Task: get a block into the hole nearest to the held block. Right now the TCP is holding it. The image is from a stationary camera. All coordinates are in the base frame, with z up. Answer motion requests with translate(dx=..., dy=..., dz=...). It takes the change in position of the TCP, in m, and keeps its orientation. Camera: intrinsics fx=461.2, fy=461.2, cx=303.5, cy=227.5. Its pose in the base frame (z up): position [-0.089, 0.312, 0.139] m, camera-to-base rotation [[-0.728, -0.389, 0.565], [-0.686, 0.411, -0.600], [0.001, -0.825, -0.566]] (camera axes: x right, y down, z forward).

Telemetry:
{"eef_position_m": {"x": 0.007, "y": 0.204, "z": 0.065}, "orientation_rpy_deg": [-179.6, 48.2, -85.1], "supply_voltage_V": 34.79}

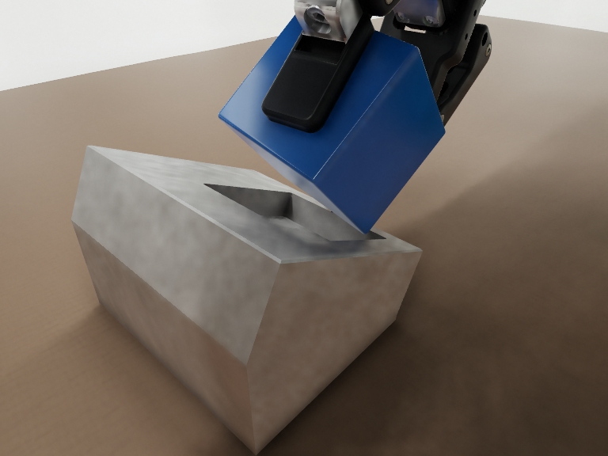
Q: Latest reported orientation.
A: [-179.6, 48.2, -85.1]
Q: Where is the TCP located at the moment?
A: {"x": 0.007, "y": 0.204, "z": 0.065}
